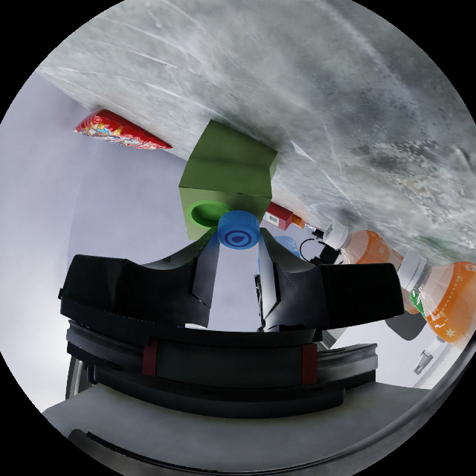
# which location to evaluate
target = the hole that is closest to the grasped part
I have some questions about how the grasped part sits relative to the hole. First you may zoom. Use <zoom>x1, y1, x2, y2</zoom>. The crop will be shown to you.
<zoom>160, 140, 310, 290</zoom>
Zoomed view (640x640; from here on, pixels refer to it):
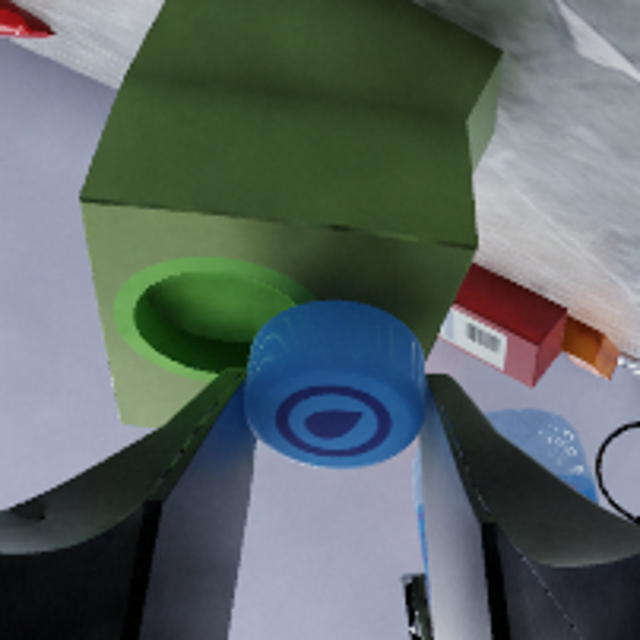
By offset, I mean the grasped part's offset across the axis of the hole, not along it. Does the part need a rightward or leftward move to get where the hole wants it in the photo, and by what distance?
Leftward, 22.6 mm
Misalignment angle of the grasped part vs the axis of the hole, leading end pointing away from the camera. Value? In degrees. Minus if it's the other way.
+10
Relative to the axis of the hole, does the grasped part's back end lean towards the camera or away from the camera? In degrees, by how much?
Towards, 10°
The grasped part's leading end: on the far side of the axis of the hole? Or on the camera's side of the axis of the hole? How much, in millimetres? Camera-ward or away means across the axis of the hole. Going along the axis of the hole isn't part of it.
Far side, 0.7 mm
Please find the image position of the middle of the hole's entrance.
(221, 328)
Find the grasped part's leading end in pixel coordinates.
(337, 364)
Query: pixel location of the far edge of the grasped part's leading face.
(326, 418)
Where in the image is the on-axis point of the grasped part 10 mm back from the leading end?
(334, 405)
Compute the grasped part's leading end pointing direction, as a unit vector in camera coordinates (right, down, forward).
[0.05, -0.78, 0.62]
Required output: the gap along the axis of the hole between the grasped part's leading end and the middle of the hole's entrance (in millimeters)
5.1 mm
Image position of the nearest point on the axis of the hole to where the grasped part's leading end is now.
(217, 350)
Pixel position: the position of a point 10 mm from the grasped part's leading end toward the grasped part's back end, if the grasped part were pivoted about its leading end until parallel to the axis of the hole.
(334, 410)
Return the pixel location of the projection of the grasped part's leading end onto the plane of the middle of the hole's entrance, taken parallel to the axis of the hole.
(338, 342)
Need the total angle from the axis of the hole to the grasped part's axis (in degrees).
10°
